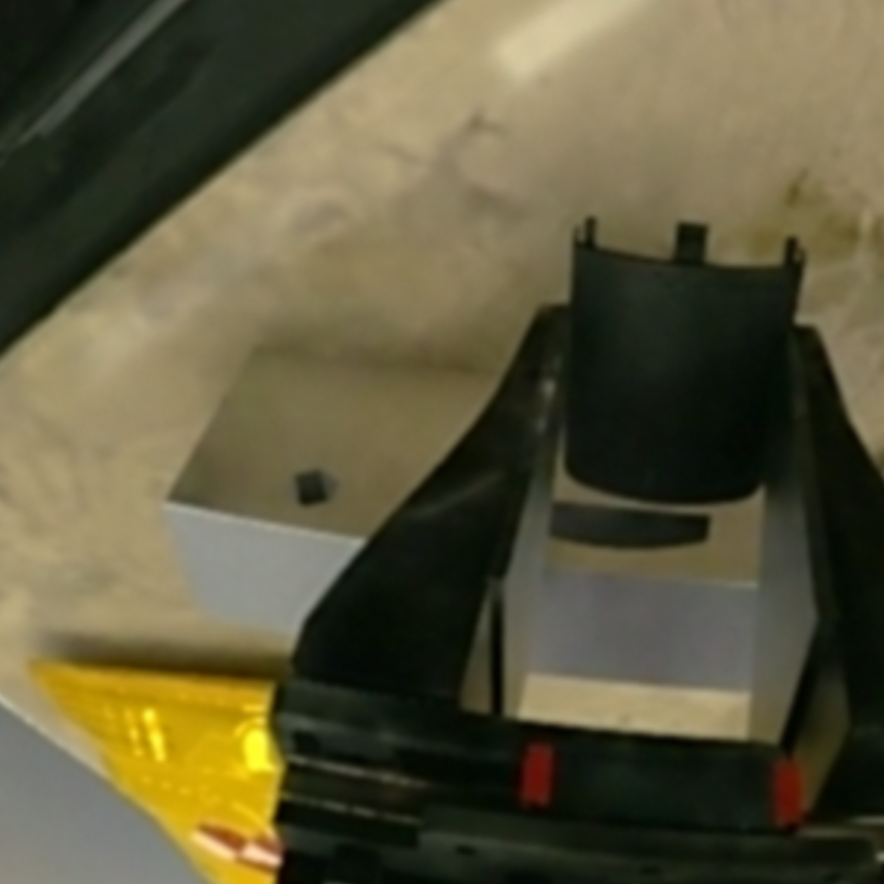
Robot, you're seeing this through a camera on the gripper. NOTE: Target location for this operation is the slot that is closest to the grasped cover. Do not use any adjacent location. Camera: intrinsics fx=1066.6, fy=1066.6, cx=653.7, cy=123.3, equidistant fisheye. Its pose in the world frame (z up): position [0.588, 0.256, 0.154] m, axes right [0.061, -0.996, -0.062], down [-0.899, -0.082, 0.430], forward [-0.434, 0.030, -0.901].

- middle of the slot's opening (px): x=609, y=527
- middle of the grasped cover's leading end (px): x=660, y=494
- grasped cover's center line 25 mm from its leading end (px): x=672, y=398
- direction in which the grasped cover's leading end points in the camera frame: [-0.08, 0.89, 0.45]
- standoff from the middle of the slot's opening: 20.4 mm
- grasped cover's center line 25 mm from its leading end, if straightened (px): x=669, y=396
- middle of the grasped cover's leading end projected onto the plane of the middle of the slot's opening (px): x=653, y=562
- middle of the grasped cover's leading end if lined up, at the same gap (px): x=613, y=458
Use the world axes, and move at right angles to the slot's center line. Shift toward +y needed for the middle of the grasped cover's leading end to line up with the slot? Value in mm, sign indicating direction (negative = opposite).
9.8
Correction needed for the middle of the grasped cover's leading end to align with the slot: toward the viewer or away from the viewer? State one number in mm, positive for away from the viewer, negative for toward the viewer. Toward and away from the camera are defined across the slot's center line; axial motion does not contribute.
9.1
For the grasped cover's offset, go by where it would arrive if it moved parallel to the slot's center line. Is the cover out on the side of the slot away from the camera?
No
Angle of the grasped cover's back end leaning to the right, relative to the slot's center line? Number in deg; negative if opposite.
1
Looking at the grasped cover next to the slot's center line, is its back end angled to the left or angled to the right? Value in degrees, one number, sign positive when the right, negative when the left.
1
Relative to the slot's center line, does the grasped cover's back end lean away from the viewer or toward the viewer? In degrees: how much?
1° toward
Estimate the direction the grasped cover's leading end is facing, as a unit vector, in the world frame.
[-1.00, 0.02, -0.02]
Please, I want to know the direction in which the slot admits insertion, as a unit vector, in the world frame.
[-1.00, 0.00, 0.00]
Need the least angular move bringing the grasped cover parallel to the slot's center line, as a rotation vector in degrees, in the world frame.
[0, 1, 1]
